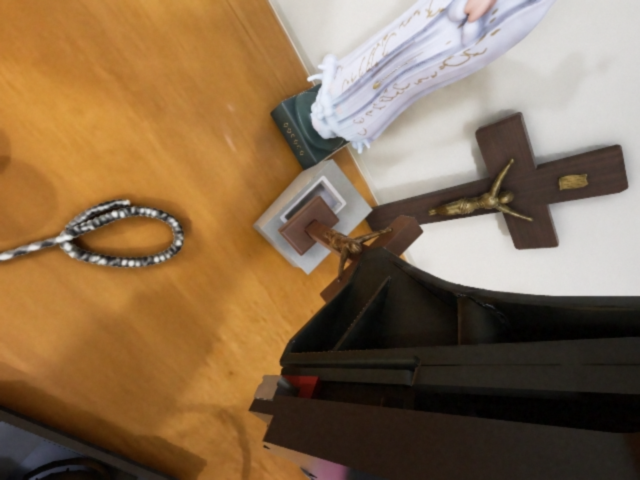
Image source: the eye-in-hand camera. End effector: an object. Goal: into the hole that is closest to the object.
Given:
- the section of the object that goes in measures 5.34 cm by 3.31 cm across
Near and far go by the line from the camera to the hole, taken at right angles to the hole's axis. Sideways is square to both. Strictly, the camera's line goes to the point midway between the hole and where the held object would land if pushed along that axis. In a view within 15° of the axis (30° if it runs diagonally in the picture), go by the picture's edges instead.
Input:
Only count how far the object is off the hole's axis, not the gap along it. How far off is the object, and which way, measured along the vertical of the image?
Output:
16.4 mm toward the bottom
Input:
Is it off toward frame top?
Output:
No
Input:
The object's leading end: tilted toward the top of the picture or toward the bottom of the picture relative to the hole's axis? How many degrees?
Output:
down, 1 degree
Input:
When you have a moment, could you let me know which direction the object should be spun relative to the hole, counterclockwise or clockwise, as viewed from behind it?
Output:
Counterclockwise
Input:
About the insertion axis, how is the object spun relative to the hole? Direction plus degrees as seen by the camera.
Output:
CW 2°
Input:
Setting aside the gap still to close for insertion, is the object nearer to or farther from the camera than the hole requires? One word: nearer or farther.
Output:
nearer
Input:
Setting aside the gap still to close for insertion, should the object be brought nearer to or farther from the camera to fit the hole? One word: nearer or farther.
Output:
farther
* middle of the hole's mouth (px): (314, 210)
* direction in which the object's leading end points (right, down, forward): [-0.31, -0.18, 0.93]
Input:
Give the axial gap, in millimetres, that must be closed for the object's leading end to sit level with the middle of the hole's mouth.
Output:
Can't tell exactly from this far: probably 0 to 26 mm. A closer look would help.
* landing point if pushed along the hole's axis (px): (304, 223)
